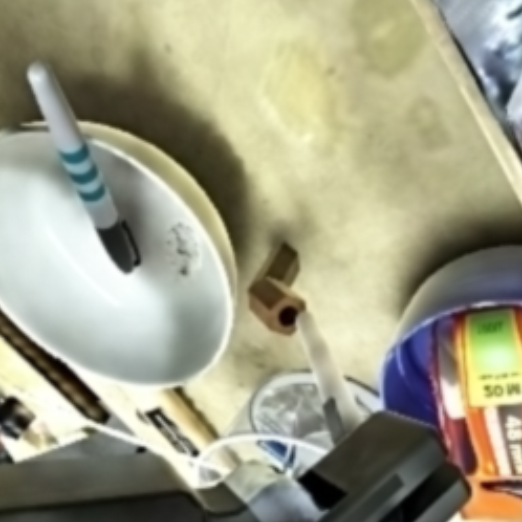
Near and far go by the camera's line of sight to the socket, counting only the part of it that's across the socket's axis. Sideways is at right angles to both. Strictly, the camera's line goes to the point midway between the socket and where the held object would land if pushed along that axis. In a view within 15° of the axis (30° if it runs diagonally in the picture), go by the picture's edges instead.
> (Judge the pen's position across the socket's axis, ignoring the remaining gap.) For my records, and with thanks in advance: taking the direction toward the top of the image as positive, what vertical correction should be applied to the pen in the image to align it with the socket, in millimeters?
-3 mm
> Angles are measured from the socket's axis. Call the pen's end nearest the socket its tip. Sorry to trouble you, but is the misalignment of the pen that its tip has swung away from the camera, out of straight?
Yes
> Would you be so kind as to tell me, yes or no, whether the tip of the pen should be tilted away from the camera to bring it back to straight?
No
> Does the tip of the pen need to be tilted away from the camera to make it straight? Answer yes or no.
no
